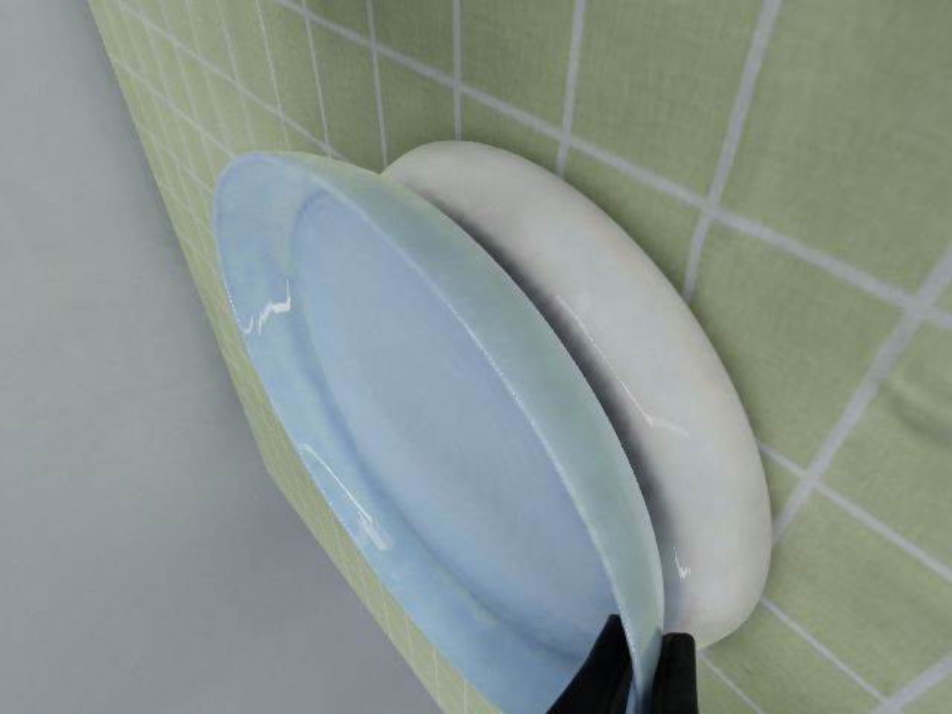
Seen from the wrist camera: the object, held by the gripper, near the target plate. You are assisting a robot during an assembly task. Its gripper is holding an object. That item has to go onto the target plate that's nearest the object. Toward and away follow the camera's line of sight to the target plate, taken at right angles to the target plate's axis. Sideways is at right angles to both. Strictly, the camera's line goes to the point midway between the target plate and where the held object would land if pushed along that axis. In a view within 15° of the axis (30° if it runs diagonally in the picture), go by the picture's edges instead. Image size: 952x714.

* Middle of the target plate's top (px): (466, 441)
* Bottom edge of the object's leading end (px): (592, 667)
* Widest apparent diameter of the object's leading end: 583 px
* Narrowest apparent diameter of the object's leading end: 233 px
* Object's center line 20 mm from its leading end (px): (383, 469)
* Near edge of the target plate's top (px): (594, 365)
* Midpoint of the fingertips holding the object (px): (647, 650)
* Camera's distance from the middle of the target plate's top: 21.1 cm
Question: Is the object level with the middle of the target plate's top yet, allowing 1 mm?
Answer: No
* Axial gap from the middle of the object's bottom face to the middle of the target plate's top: 12 mm
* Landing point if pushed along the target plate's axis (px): (468, 414)
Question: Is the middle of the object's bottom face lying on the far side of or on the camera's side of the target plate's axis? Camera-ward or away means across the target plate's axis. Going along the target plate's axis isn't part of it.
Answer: Camera's side
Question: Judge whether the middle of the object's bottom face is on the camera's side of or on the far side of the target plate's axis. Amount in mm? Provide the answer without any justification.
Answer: Camera's side, 12 mm
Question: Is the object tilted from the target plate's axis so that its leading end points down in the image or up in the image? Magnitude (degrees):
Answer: Up, 1°
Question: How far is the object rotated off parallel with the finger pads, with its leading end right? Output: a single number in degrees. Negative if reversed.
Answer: 26
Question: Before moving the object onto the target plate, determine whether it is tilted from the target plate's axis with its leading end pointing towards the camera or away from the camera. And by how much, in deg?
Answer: 0°
